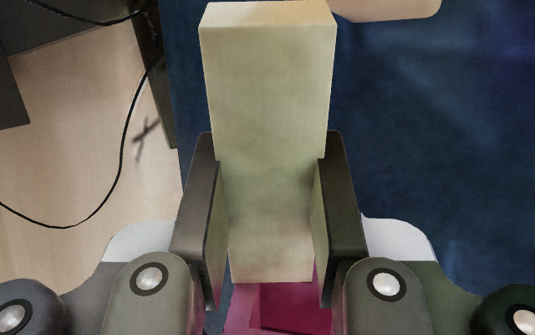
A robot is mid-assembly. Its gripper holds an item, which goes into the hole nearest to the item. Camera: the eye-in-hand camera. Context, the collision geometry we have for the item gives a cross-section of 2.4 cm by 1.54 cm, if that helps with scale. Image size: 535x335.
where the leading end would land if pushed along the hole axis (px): (271,263)

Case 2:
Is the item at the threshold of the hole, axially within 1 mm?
yes
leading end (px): (271,261)
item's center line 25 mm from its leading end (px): (270,205)

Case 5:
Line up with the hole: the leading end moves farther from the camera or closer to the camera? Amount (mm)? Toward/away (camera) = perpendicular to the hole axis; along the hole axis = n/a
14.2 mm closer

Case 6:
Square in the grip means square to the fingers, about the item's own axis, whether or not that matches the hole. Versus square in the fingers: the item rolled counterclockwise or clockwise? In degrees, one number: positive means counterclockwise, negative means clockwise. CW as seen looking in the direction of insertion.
2

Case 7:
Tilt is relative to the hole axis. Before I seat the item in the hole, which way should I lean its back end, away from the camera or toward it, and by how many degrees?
Toward the camera, by 3 degrees.

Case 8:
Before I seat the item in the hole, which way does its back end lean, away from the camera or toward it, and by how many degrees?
Away from the camera, by 3 degrees.

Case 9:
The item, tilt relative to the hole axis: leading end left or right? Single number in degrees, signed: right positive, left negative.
1

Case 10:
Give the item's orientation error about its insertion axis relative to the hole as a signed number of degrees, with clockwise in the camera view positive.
-10°

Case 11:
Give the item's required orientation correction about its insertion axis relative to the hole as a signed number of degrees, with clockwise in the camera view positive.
10°
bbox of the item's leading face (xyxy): [231, 241, 312, 283]
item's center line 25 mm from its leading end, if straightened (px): (271,208)
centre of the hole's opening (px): (296,307)
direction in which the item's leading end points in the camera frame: [0.02, 0.78, 0.63]
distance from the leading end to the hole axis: 16.3 mm
